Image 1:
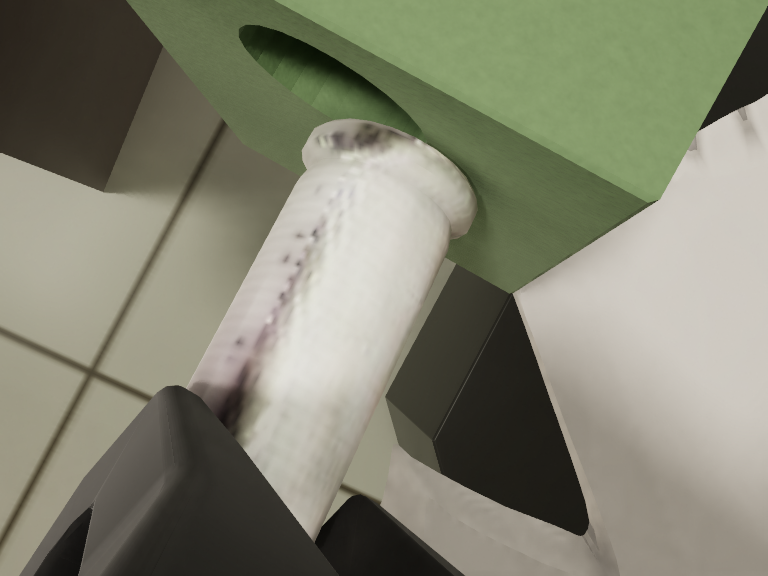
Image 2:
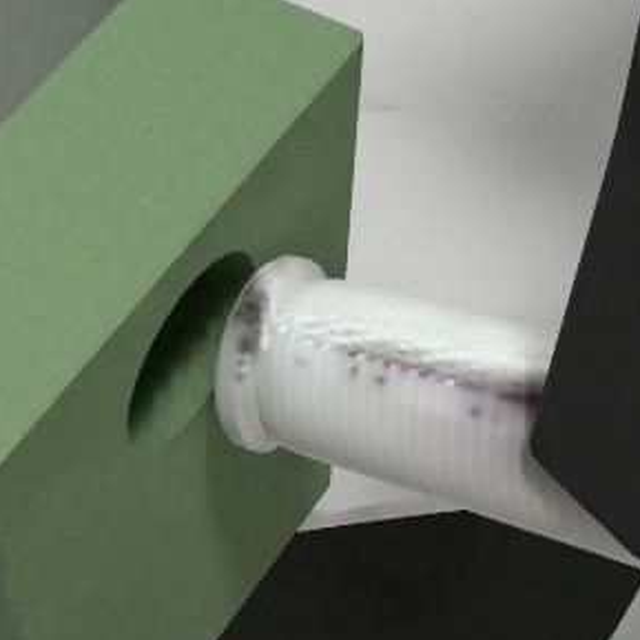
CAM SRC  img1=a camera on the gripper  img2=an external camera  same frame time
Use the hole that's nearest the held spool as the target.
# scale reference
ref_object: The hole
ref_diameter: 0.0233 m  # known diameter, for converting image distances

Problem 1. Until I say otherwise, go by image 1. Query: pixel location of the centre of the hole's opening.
[333, 92]
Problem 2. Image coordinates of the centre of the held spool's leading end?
[395, 171]
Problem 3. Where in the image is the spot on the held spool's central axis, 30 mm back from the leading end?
[284, 403]
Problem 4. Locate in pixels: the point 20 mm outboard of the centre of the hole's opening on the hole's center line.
[239, 252]
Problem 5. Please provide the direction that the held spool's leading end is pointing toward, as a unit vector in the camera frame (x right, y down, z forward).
[0.40, -0.87, 0.28]
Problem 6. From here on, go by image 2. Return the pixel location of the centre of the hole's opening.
[192, 352]
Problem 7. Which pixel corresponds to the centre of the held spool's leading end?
[261, 349]
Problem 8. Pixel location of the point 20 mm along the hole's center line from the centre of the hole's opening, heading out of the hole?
[365, 446]
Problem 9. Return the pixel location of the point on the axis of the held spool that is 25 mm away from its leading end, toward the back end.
[485, 412]
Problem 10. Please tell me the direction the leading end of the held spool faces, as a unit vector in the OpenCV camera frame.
[-0.77, -0.21, 0.60]
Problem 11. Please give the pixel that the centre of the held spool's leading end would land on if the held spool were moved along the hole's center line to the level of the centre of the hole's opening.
[241, 338]
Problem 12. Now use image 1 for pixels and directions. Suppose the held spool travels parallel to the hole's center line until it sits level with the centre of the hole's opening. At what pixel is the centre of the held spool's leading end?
[406, 152]
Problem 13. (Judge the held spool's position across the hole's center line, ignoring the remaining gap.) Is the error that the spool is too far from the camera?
Yes
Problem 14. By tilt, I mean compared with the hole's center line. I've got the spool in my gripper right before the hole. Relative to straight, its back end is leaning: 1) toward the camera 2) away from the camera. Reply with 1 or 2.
1
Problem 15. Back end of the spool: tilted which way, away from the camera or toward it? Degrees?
Toward the camera, 13°
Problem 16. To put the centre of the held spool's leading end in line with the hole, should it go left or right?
Left
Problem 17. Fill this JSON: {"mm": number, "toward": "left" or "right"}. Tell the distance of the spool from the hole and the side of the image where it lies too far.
{"mm": 10.5, "toward": "right"}
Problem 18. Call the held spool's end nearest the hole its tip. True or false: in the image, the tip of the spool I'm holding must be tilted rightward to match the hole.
True
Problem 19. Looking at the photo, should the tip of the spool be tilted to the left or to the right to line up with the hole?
To the right.
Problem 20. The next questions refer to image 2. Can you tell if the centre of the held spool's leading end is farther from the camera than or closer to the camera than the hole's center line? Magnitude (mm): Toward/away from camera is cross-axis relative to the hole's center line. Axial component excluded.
Farther, 11.6 mm
